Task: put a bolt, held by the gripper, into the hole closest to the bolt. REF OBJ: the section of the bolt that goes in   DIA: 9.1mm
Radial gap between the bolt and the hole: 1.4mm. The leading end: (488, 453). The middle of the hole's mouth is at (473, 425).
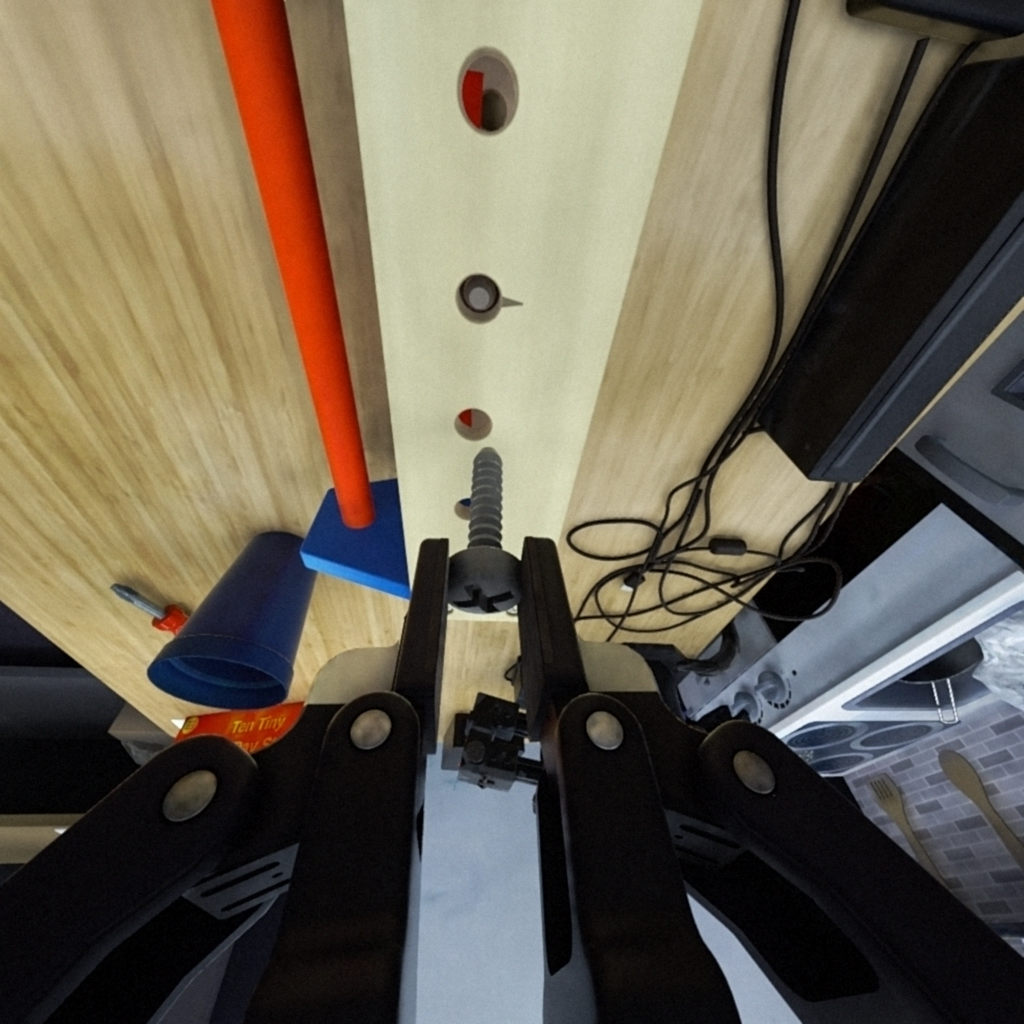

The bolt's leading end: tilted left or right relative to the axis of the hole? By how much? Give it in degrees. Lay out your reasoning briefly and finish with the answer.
Leading end at (488, 453)
50 mm back along its center line: (482, 599)
If it were straight, that would be at (485, 584)
The difference has a component of 1.7 px left
At about 4.4 px/mm, that's 1.7 / 4.4 = 0.4 mm
Its back end leans asin(0.4 / 50) = 0° that way
Final answer: 0 degrees

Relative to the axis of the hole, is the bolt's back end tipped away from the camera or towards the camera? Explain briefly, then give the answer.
If it were straight, the bolt would be seen about 35° from end-on
It's seen about 43° from end-on
Its back end leans 43 - 35 = 8° away from the camera, so its leading end points towards the camera
Final answer: Away

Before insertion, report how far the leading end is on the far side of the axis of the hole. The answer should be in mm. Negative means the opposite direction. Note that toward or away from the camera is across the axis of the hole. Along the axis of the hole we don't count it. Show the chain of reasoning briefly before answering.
Leading end at (488, 453), hole at (473, 425)
Gap along the axis ≈ 18.7 mm
Pushed straight in, it lands at (488, 421)
Its miss has a component of 4.4 px towards the camera
Scale that way ≈ 2.53 px/mm
Offset = 4.4 / 2.53 = 1.7 mm
Final answer: -1.7

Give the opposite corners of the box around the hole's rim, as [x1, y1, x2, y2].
[455, 409, 491, 440]

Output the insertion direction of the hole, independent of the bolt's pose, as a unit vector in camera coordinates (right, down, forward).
[-0.03, -0.69, 0.73]

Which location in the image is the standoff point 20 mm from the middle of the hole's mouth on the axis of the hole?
(471, 459)
